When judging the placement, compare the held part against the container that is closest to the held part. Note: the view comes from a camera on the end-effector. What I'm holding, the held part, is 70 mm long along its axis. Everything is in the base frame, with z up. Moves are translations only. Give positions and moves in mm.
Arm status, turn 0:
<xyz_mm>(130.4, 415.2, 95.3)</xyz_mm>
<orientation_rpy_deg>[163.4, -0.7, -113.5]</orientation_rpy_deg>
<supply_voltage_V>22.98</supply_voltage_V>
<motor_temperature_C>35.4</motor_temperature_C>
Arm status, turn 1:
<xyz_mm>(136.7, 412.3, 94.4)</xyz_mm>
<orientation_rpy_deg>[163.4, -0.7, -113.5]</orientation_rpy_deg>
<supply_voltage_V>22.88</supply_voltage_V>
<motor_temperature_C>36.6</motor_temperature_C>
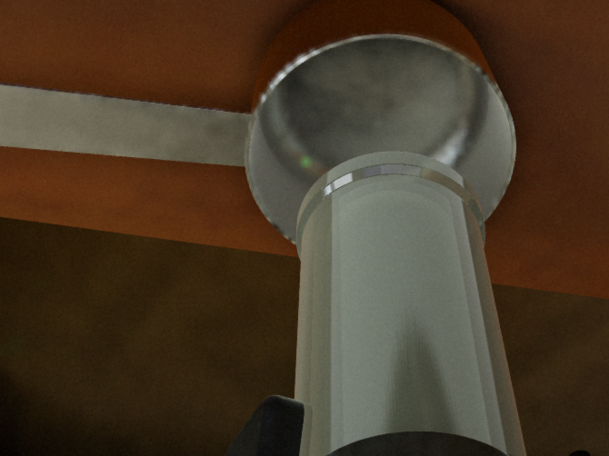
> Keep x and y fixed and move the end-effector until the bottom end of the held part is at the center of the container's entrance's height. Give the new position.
(136.7, 412.3, 71.4)
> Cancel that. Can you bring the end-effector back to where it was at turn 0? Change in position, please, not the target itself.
(-6.3, 2.9, 0.9)
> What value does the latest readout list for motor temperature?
36.6 C
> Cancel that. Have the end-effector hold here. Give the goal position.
(136.7, 412.3, 94.4)
